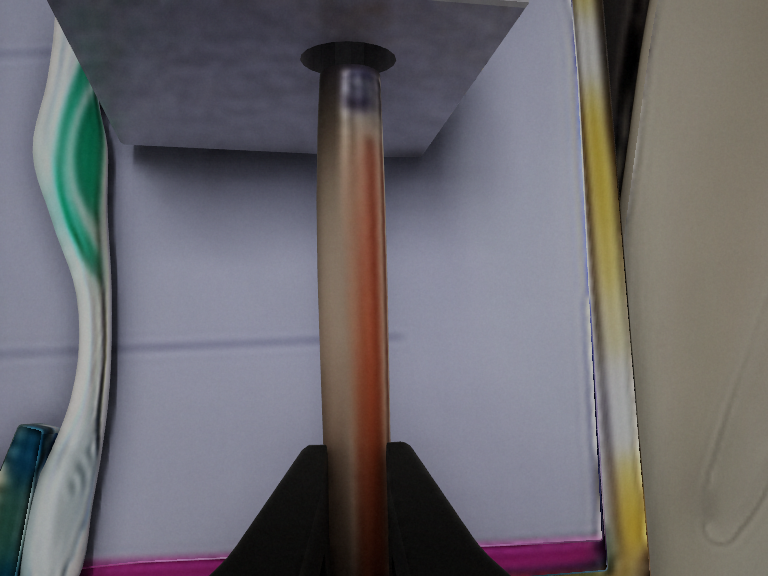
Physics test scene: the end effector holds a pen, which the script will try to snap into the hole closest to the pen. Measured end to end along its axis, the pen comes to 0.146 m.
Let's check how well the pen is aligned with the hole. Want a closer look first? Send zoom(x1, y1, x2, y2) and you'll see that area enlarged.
zoom(230, 0, 520, 290)
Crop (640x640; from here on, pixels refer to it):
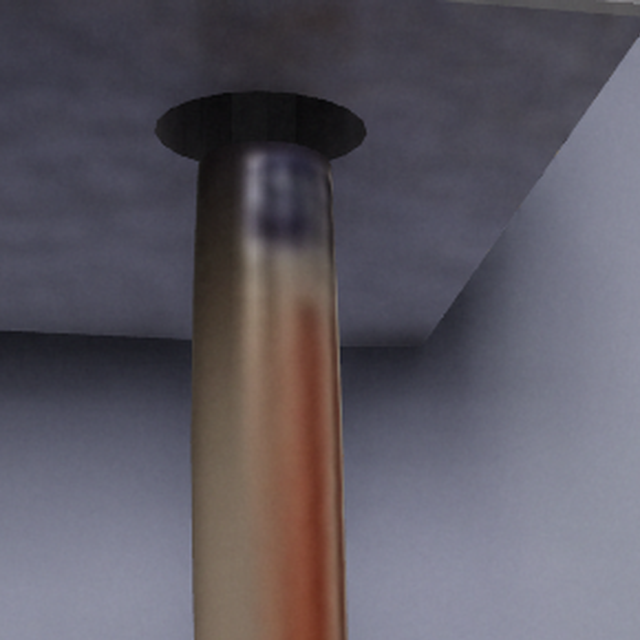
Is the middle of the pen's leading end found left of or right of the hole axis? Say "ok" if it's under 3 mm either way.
ok
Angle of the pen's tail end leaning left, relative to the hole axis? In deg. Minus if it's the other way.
-1
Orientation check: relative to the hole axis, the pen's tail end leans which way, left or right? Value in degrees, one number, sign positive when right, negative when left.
+1
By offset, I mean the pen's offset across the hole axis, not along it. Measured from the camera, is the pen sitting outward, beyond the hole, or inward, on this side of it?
Inward
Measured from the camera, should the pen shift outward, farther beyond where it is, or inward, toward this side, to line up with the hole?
Outward
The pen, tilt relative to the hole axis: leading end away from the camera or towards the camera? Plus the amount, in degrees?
1° away
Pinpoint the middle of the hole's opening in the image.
[260, 132]
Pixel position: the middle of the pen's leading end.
[264, 165]
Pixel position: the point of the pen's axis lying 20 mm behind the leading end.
[269, 443]
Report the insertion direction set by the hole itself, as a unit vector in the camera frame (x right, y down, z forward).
[0.00, -0.99, 0.13]
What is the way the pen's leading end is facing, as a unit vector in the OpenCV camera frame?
[-0.02, -0.99, 0.15]
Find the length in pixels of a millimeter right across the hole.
14.1
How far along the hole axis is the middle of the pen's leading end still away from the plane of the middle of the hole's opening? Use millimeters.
3.2 mm
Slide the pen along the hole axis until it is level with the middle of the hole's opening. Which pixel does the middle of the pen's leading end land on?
[264, 121]
